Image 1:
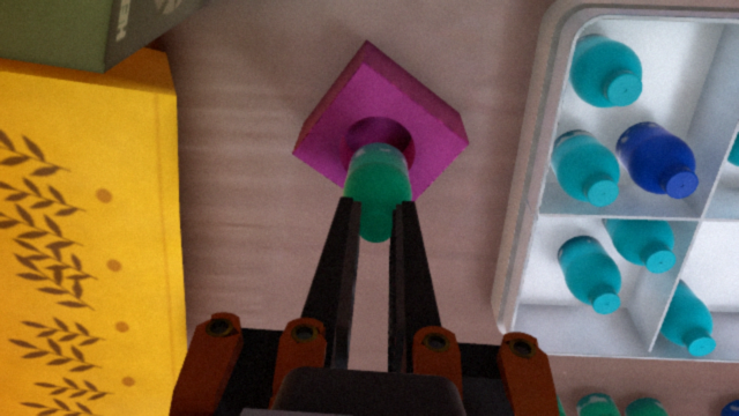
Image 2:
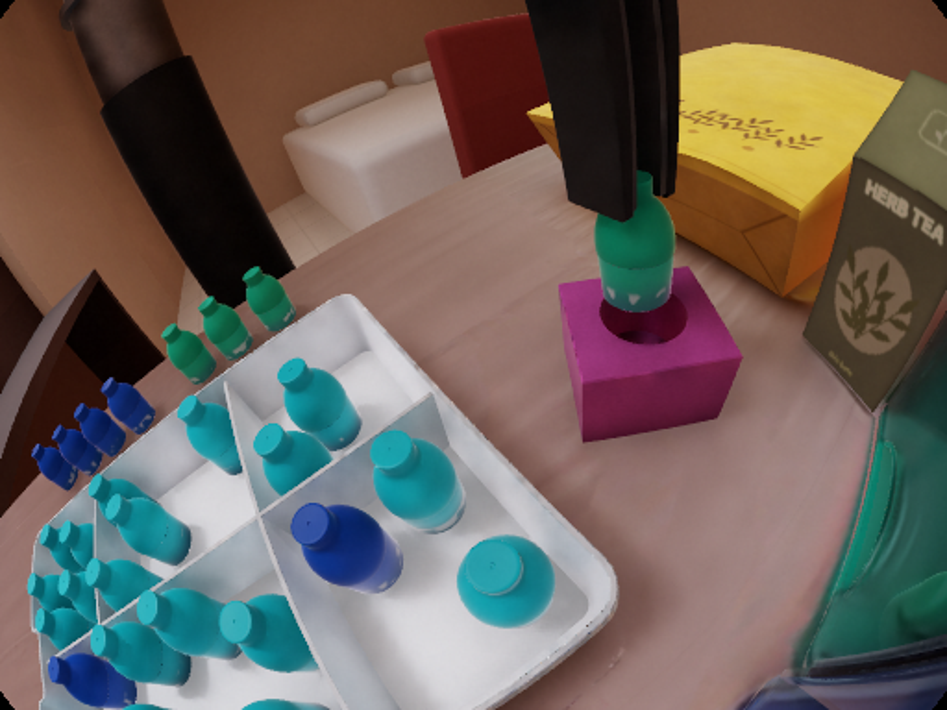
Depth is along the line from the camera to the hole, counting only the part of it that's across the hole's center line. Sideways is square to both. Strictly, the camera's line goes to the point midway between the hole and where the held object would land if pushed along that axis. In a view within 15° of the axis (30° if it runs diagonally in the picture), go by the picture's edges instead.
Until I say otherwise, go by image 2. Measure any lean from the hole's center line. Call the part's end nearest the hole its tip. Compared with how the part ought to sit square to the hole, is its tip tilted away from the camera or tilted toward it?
Toward it
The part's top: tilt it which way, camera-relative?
Toward the camera.
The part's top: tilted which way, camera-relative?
Away from the camera.
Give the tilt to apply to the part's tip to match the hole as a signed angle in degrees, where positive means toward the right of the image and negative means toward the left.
-3.6°
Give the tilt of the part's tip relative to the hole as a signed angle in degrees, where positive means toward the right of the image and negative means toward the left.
+3.6°
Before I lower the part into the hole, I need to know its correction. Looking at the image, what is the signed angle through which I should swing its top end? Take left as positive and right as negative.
-3.6°
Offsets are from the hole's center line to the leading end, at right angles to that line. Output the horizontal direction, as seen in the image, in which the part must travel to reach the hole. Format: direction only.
right
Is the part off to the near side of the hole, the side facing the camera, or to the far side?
far
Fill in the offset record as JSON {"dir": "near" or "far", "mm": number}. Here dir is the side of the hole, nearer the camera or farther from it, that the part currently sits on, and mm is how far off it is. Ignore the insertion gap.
{"dir": "far", "mm": 1}
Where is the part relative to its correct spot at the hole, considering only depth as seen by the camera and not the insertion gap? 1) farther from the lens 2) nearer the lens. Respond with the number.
1
